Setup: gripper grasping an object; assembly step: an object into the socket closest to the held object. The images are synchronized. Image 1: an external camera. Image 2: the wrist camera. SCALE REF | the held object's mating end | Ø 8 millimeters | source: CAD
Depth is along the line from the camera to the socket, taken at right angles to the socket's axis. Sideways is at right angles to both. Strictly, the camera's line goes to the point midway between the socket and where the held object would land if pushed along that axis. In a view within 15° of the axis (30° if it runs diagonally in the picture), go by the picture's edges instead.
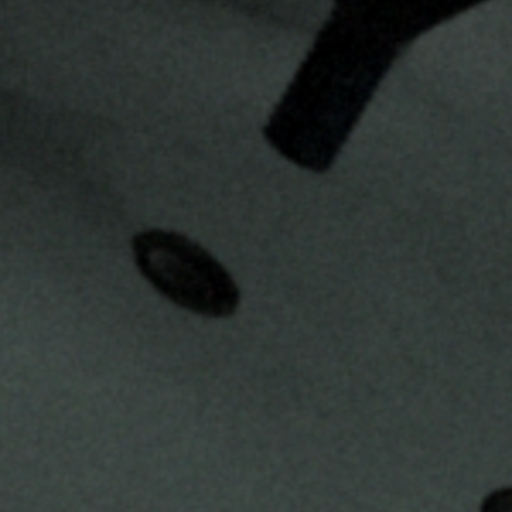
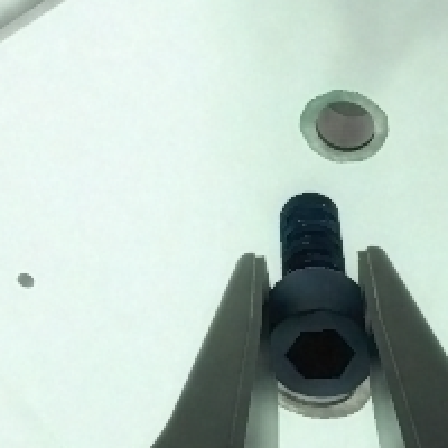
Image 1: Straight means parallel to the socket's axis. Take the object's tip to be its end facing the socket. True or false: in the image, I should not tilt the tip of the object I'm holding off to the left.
False
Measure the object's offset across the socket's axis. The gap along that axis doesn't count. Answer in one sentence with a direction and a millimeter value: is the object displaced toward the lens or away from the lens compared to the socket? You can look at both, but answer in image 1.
It is displaced 2.8 mm toward the lens.
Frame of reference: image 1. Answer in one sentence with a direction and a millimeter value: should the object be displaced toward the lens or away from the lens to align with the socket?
It should be displaced 2.8 mm away from the lens.
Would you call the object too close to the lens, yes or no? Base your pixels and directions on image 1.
Yes
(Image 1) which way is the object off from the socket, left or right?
right
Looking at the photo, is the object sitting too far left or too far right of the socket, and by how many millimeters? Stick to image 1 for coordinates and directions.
Too far right, 2.1 mm
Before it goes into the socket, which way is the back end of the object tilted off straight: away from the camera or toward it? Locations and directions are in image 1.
The back end is tilted 9° away from the camera.
